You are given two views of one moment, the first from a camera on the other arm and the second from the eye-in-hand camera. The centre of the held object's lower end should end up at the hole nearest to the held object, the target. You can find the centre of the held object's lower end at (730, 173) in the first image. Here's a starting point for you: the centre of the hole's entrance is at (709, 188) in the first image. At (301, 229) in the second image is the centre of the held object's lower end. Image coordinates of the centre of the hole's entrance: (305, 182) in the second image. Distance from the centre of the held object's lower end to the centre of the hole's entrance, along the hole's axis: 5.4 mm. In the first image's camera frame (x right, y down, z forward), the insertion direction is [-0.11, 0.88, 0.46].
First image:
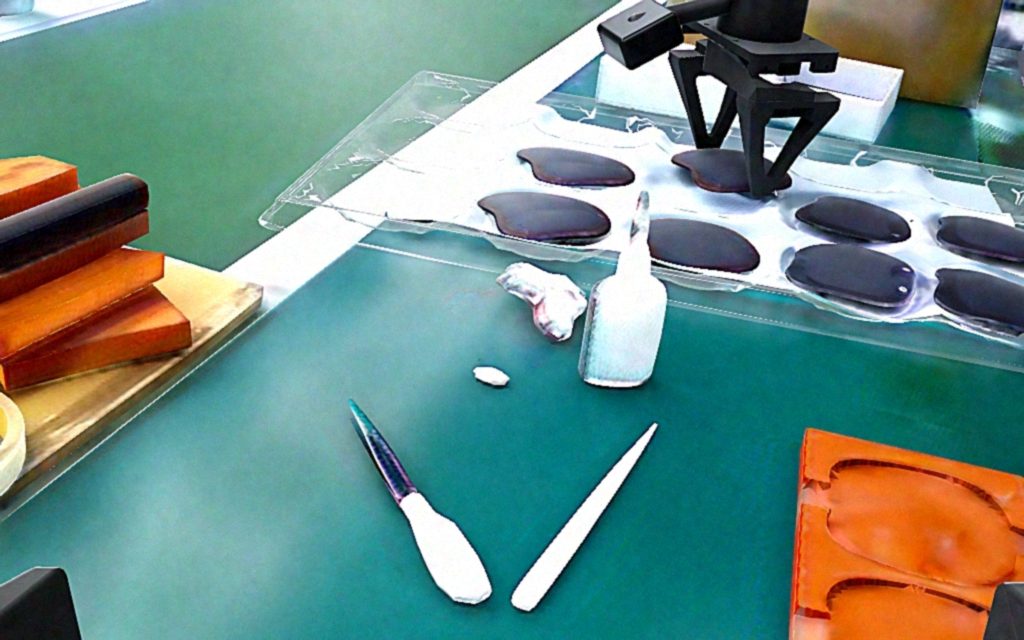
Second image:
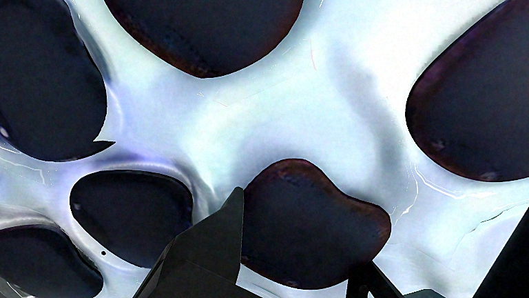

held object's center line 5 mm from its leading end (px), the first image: (731, 166)
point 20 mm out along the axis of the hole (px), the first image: (715, 161)
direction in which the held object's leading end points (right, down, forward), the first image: [-0.08, 0.87, 0.48]
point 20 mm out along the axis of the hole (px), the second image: (304, 210)
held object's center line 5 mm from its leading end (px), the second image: (301, 236)
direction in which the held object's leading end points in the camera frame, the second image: [0.11, -0.50, 0.86]
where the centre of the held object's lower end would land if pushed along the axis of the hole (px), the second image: (302, 222)
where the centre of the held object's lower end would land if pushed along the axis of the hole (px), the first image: (728, 180)
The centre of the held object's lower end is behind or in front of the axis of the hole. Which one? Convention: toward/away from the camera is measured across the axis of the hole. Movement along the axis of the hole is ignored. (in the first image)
behind
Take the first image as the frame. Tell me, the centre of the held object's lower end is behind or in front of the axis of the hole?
behind
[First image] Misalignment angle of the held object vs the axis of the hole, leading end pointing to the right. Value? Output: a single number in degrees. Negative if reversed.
1
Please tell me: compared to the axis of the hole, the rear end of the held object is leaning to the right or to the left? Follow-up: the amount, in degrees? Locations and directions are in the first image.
left, 1°
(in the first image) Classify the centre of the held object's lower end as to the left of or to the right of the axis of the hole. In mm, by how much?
right, 11.7 mm
